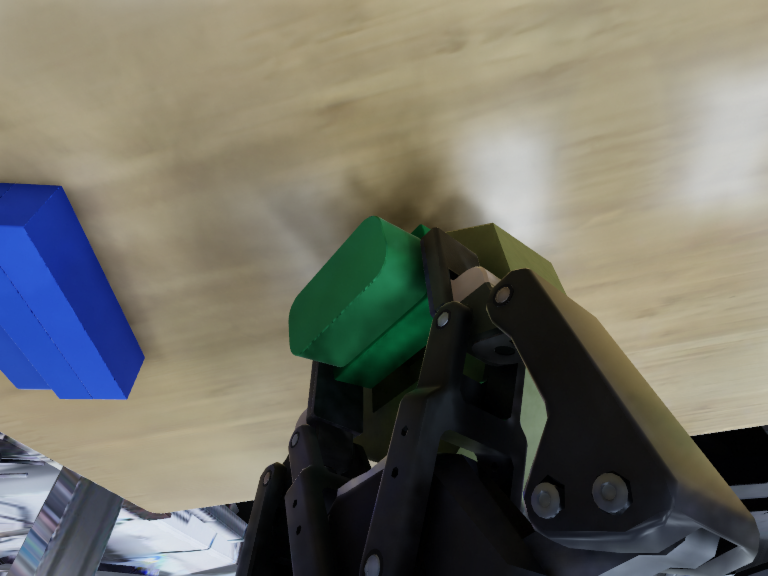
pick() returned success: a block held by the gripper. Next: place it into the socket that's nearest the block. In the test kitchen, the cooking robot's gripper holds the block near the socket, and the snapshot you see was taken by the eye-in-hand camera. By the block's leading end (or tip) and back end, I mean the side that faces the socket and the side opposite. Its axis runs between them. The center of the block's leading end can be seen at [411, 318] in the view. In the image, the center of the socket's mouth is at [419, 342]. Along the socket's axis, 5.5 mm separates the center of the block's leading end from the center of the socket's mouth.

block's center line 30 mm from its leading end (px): [352, 295]
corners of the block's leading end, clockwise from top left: [359, 330], [455, 241], [480, 301], [370, 389]
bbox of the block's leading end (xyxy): [359, 241, 480, 389]
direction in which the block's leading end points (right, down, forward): [0.76, 0.31, 0.56]
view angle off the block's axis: 51 degrees
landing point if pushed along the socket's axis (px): [421, 323]

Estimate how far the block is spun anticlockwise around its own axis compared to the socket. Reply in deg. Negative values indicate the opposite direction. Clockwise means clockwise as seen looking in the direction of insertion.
2

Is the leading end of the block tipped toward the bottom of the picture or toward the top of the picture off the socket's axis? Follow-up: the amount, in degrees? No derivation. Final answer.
up, 4 degrees

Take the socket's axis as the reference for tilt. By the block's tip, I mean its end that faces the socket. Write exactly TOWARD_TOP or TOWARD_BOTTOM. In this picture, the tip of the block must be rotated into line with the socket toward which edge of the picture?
TOWARD_BOTTOM

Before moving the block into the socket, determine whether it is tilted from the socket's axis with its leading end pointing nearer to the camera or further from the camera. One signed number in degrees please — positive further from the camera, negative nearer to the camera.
8

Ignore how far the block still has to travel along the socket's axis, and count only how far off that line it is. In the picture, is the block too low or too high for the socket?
It's too high in the picture.

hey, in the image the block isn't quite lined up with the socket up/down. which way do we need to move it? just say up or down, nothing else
down

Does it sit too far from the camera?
Yes.

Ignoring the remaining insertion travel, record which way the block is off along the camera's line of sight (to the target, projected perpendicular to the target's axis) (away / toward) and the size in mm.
Away, 4 mm
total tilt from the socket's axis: 9 degrees
